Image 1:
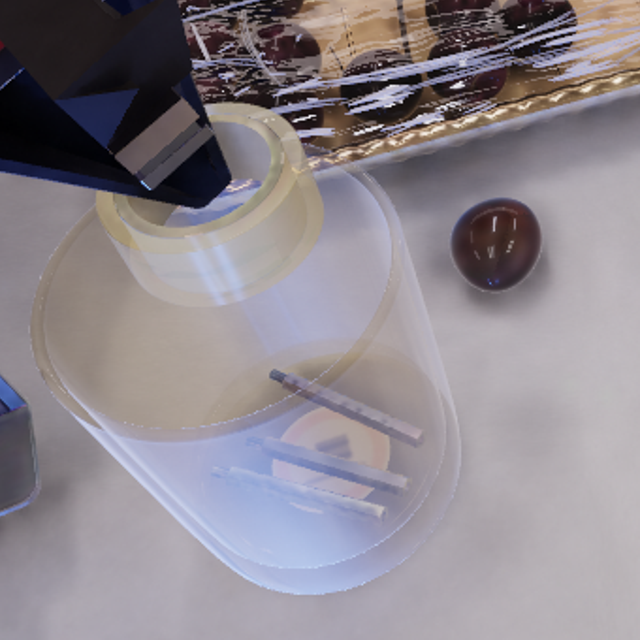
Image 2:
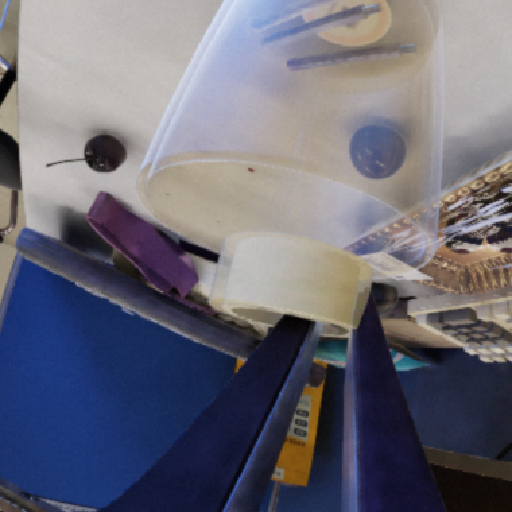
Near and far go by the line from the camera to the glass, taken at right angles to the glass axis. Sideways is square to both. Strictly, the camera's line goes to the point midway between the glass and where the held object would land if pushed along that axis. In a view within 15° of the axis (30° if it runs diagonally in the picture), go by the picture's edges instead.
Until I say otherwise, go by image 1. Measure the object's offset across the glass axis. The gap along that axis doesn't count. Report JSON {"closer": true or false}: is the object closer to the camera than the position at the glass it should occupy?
{"closer": false}
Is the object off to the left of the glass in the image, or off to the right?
It's off to the right.
